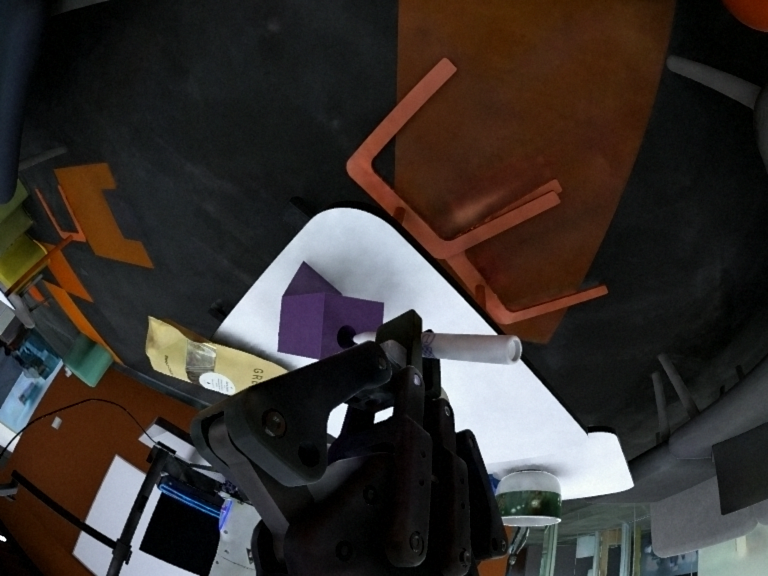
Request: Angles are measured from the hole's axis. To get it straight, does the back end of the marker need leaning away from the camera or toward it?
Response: Away from the camera
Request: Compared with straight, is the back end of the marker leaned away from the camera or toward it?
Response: Toward the camera
